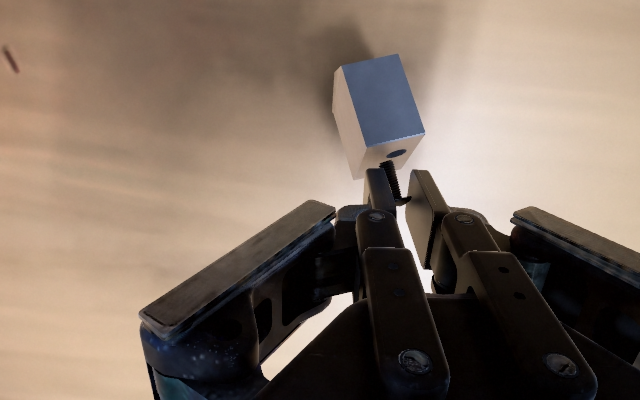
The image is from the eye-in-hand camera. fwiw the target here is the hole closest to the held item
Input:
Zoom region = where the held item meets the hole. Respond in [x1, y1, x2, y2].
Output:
[340, 140, 450, 250]
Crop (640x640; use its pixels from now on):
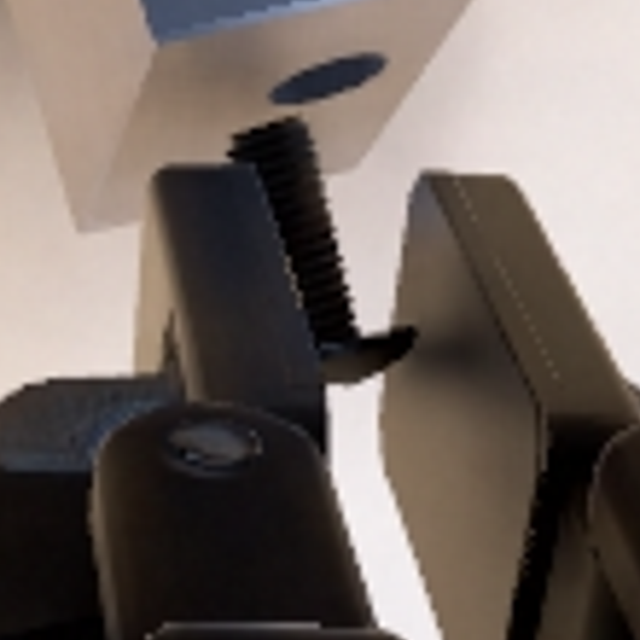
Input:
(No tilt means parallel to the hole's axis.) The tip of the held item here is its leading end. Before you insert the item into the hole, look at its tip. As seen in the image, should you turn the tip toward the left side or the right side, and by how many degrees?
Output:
The left side, 4 degrees
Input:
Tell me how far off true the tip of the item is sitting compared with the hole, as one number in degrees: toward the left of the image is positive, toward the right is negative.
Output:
-4°
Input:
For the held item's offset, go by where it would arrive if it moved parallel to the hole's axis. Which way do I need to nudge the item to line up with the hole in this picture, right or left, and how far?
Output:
Right, 5.0 mm
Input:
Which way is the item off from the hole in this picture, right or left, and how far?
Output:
Left, 5.0 mm
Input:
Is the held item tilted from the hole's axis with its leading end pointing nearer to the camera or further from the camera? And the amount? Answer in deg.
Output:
Nearer, 12°
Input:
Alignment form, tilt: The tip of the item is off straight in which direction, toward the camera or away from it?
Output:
The tip is off straight by 12° toward the camera.
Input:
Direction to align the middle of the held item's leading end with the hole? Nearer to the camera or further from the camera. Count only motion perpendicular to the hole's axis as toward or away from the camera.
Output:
Further
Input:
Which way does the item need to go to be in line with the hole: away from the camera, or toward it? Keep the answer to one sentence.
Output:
It needs to go away from the camera.
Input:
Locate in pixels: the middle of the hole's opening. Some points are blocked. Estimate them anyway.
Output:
(328,80)
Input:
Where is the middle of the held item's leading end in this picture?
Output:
(264,123)
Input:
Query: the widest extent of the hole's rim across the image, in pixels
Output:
124 px
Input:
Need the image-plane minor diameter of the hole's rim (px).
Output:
35 px
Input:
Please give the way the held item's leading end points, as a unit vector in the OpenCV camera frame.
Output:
[-0.23, -0.97, 0.01]
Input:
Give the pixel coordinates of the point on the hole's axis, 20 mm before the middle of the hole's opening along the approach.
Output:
(415,350)
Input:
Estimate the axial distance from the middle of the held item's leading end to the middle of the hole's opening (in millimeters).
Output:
3.1 mm
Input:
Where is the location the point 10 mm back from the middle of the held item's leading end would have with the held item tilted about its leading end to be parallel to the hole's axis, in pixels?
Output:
(307,261)
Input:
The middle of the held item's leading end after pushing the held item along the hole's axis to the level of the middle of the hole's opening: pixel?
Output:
(250,81)
